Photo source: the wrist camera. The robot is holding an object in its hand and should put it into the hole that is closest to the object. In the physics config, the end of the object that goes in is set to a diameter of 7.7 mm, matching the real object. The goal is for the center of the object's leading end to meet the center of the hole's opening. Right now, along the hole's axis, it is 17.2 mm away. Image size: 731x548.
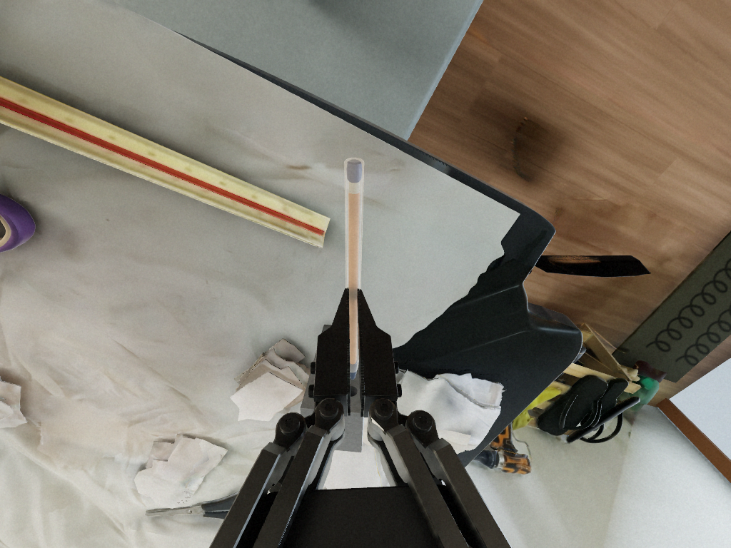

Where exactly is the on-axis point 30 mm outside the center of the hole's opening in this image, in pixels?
(351, 361)
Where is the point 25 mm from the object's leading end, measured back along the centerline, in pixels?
(352, 354)
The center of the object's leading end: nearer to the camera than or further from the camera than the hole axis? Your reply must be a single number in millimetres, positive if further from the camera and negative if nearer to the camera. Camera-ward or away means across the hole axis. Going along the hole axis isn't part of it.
-4
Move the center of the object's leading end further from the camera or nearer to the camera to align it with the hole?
further
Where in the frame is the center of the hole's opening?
(351, 391)
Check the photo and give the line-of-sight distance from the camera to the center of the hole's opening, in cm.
23.5 cm
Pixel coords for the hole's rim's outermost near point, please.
(351, 396)
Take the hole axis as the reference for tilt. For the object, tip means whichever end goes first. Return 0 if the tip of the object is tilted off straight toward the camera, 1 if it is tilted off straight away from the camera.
1
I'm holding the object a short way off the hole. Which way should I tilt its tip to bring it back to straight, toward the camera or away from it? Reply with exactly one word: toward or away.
toward
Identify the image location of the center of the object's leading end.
(352, 378)
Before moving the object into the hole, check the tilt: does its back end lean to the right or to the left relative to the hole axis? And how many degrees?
0°
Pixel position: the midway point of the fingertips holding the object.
(352, 287)
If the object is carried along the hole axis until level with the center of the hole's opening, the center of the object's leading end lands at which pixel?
(352, 395)
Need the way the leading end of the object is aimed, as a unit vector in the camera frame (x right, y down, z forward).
[-0.03, 0.80, 0.60]
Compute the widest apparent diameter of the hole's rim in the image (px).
12
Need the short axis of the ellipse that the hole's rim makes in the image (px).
10
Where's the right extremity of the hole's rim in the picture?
(357, 391)
